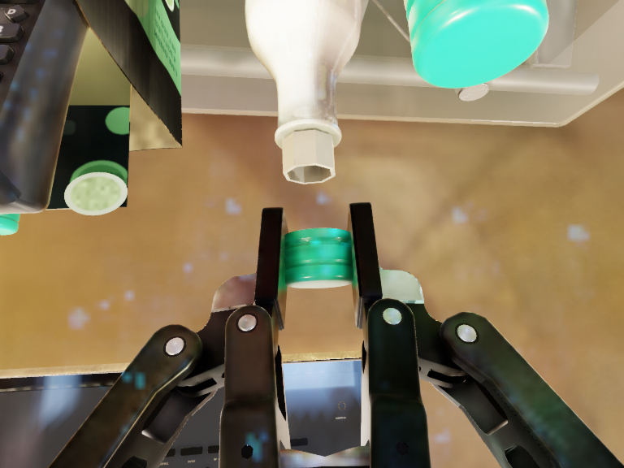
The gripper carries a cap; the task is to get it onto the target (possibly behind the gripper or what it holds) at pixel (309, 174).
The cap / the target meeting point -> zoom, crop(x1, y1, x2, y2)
crop(210, 140, 400, 330)
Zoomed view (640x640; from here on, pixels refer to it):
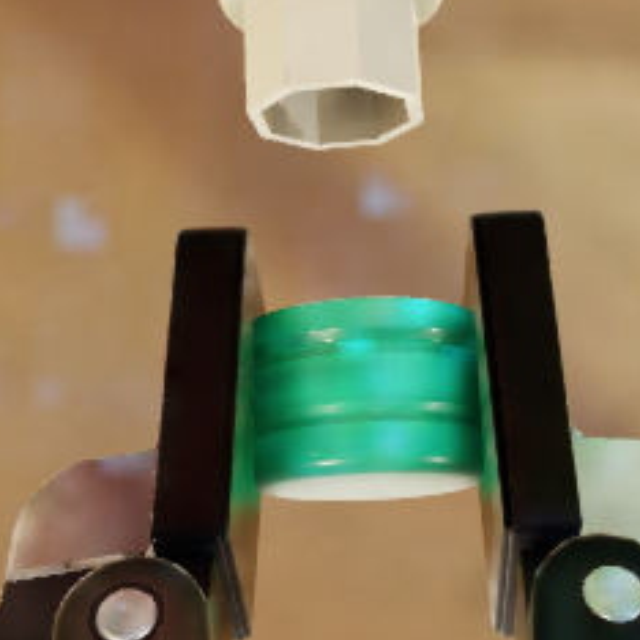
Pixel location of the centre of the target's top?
(335, 116)
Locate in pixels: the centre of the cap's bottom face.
(363, 328)
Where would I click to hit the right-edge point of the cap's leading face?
(484, 323)
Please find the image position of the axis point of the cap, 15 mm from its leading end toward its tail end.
(369, 470)
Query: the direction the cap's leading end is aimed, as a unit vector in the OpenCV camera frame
[-0.04, -0.97, 0.26]
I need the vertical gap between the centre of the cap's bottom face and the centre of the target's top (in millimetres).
25.6 mm
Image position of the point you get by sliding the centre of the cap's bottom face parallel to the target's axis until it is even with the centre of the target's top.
(353, 101)
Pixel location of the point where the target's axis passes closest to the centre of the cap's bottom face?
(343, 338)
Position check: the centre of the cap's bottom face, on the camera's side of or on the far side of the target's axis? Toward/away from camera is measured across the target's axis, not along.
camera's side
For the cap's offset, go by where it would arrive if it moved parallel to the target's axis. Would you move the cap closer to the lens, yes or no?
No
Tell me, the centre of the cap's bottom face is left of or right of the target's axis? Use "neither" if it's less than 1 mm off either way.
right
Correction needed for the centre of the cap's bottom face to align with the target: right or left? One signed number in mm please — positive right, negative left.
-2.1
